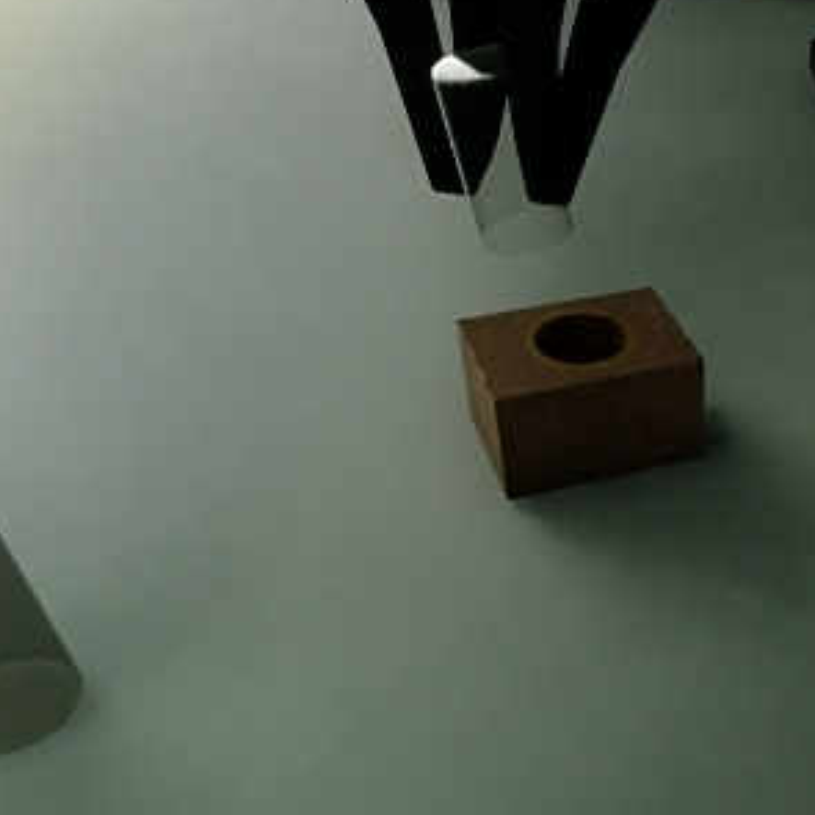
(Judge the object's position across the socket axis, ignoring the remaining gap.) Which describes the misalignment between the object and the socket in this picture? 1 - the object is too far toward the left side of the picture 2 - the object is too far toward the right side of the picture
1
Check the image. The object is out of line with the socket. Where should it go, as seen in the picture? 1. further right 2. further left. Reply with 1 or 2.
1
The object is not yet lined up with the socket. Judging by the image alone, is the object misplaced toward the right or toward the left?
Toward the left
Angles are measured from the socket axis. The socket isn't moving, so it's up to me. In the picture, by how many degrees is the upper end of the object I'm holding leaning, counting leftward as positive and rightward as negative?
8.9°
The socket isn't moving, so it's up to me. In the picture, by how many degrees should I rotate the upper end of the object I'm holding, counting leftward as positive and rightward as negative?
-8.9°
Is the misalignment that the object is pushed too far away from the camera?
Yes
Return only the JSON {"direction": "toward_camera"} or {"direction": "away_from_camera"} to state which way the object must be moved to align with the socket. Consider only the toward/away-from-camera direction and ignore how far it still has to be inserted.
{"direction": "toward_camera"}
